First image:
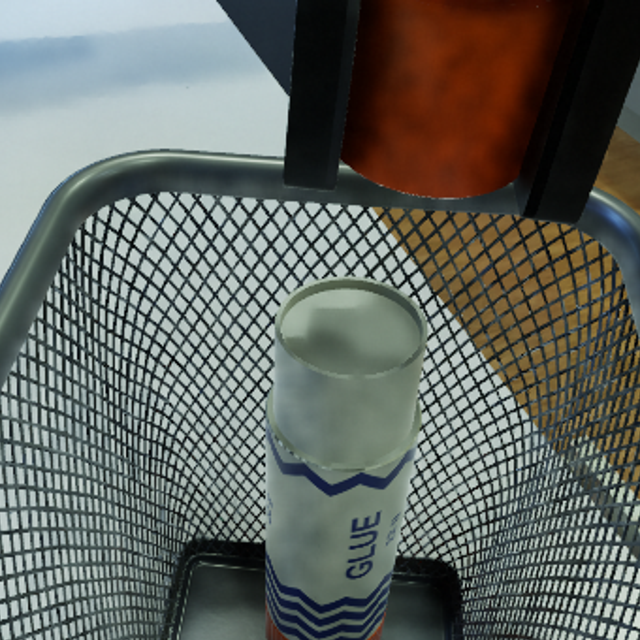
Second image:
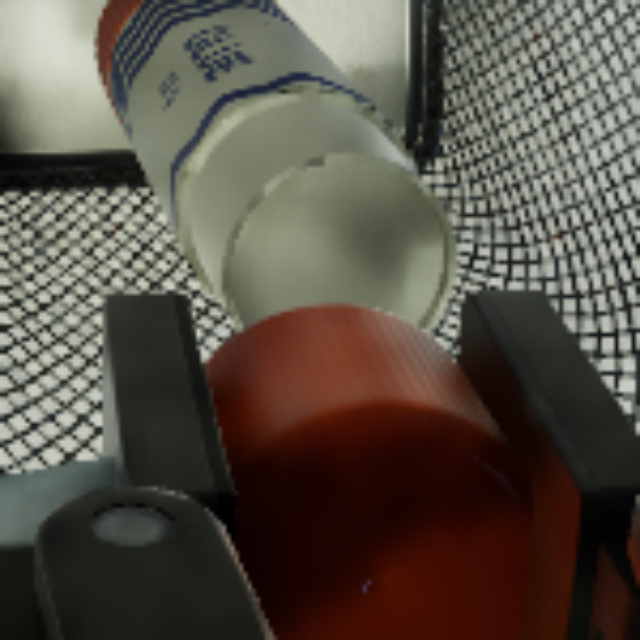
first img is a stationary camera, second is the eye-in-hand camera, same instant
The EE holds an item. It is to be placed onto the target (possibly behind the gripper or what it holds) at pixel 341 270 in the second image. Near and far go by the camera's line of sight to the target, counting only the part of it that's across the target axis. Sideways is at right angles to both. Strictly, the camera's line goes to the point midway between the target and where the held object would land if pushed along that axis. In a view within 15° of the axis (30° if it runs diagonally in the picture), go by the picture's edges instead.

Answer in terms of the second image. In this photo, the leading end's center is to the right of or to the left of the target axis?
left
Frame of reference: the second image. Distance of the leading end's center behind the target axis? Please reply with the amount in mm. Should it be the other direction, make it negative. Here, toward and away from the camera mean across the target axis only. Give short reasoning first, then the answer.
The second image: leading end at (323, 456), target at (341, 270)
The first image: leading end at (426, 138), target at (351, 323)
Let g be the gap along the axis, d the offset away from the second image's camera, and s the offset to the right in the second image
s ≈ -9.8 mm
In the second image it looks 12.1 mm out along the axis: 0.39 g + 0.92 d + 0.06 s = 12.1
In the first image it looks 25.7 mm out along the axis: 0.74 g + 0.57 d - 0.35 s = 25.7
Solving: g = 28.9 mm, d = 1.5 mm
Final answer: 1.5
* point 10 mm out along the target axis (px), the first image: (356, 273)
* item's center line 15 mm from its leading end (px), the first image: (449, 31)
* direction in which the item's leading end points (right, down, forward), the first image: [-0.08, 0.69, 0.72]
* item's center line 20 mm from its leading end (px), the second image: (366, 555)
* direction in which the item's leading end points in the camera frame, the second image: [0.03, -0.20, 0.98]
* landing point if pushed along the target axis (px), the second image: (261, 335)
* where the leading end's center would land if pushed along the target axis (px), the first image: (401, 301)
